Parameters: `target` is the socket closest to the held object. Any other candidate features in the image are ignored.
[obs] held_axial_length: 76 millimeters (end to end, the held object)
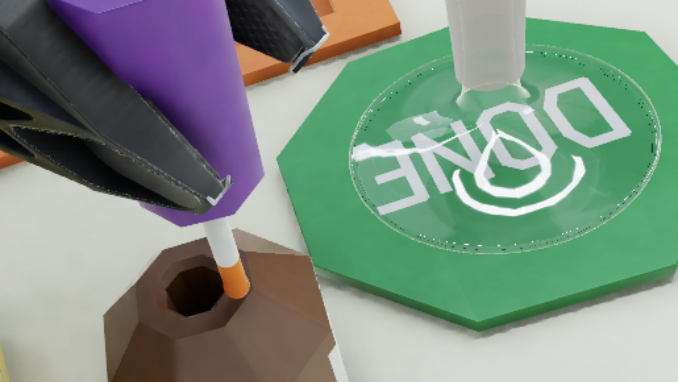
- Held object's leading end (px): [238, 291]
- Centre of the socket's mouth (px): [192, 286]
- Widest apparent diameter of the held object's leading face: 24 px
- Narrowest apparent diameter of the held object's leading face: 21 px
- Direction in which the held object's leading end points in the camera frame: [0.27, 0.52, 0.81]
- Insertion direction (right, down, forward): [0.35, 0.62, 0.70]
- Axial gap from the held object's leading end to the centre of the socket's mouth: 2.1 mm
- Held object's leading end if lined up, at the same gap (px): [188, 279]
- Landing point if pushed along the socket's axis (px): [241, 298]

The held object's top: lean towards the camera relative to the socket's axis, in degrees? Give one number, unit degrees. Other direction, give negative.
9.1

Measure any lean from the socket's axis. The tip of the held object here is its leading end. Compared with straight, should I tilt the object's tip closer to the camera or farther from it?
Closer to the camera.

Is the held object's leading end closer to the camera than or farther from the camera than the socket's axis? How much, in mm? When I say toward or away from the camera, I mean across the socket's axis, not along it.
Closer, 7.5 mm

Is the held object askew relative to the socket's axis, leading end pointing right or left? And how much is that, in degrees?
Left, 2.1°
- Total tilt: 9.4°
